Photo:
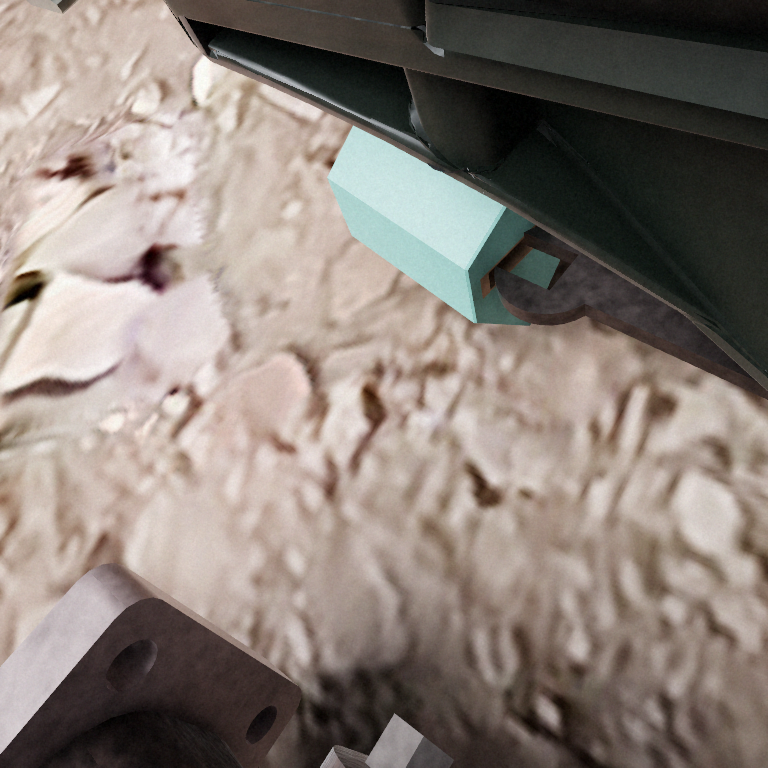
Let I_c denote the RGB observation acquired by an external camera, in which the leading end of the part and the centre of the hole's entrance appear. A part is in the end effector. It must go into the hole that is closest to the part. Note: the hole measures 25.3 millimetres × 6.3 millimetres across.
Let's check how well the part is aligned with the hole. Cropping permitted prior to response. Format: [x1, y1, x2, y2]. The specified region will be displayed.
[338, 30, 768, 460]
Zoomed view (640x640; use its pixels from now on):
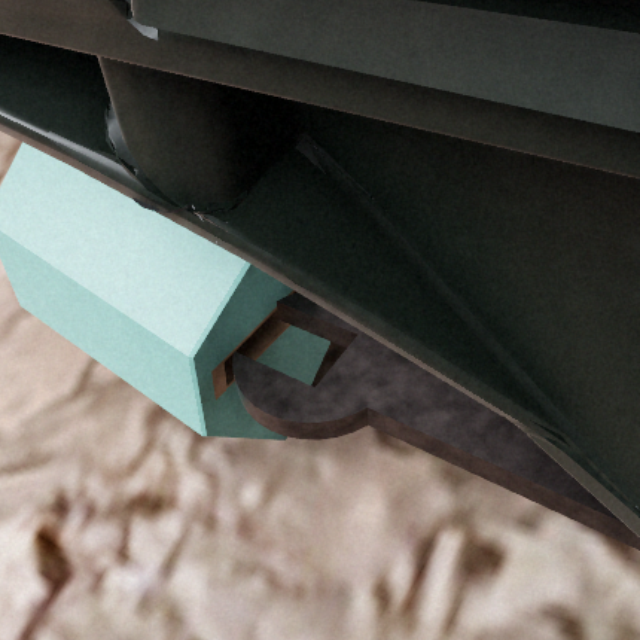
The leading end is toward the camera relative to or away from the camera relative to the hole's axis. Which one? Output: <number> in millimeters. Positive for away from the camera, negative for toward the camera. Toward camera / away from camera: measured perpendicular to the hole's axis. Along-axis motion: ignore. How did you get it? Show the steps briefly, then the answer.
Leading end at (257, 335), hole at (282, 316)
Gap along the axis ≈ 0.7 mm
Pushed straight in, it lands at (253, 332)
Its miss has a component of 16.1 px toward the camera
Scale that way ≈ 2.8 px/mm
Offset = 16.1 / 2.8 = 5.8 mm
Answer: -5.8
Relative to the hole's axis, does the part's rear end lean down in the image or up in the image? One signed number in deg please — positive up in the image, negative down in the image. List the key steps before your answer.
Leading end at (257, 335)
30 mm back along its center line: (452, 419)
If it were straight, that would be at (437, 448)
The difference has a component of 32.0 px up in the image
At about 8.25 px/mm, that's 32.0 / 8.25 = 3.9 mm
Its rear end leans asin(3.9 / 30) = 7° that way, so its leading end points down in the image
Answer: 7
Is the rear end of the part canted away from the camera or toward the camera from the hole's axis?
toward
